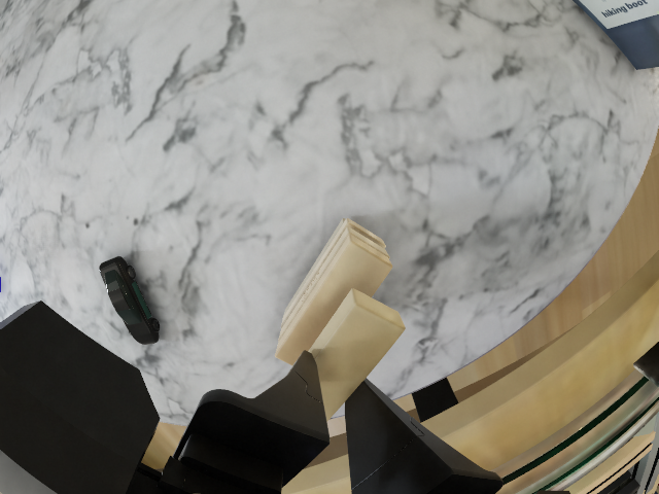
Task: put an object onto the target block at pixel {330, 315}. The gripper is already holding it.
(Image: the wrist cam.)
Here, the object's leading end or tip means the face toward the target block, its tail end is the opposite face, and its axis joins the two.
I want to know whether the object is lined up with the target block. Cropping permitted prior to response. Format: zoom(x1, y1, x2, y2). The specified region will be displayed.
zoom(240, 200, 510, 470)
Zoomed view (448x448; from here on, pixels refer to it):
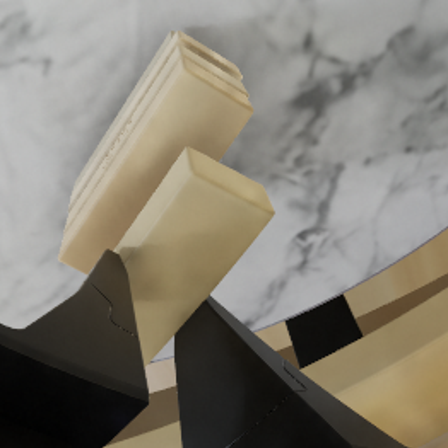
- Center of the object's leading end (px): [150, 269]
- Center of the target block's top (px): [150, 192]
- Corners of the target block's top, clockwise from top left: [184, 66], [257, 110], [121, 294], [55, 260]
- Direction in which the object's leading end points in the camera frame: [-0.03, -0.30, 0.95]
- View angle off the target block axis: 27°
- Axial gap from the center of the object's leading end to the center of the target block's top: 14.9 mm
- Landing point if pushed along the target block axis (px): [150, 240]

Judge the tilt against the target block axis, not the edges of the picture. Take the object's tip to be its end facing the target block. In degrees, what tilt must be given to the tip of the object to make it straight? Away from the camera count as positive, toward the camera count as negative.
+2°

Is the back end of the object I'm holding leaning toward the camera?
No.

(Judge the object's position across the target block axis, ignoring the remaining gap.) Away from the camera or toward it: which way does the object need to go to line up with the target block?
toward

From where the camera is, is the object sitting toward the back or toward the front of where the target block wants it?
back
